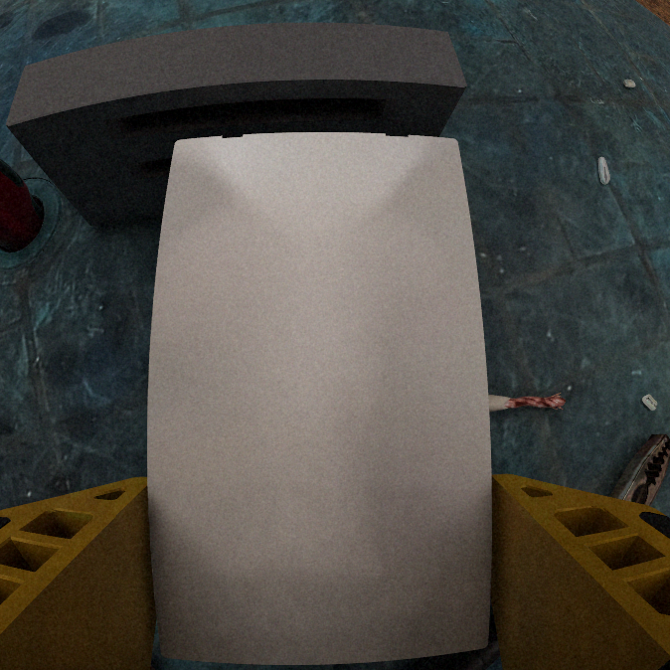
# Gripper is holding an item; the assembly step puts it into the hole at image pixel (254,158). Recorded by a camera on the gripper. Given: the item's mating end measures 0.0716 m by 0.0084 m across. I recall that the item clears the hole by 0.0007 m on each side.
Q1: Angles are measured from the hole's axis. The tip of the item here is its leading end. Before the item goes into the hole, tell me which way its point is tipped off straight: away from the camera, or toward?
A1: Away

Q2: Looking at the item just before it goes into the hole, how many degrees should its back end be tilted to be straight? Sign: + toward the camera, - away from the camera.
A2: -2.5°

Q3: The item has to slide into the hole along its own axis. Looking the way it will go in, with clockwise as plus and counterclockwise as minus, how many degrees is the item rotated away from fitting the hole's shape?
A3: -4.8°

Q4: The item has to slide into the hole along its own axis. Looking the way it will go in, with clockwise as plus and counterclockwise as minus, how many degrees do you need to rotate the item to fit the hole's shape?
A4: +4.8°

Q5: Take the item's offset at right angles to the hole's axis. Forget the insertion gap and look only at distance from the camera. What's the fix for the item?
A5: Move it away from the camera.

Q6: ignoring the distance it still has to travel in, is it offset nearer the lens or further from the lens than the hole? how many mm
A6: nearer the lens, 25.2 mm

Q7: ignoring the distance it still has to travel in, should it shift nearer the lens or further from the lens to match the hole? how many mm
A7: further from the lens, 25.2 mm

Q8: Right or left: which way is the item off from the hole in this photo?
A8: It's off to the right.

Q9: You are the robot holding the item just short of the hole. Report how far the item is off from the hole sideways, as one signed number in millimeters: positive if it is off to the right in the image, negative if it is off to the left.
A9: +17.5 mm

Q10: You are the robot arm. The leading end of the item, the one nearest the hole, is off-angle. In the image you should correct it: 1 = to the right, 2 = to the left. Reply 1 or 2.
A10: 2
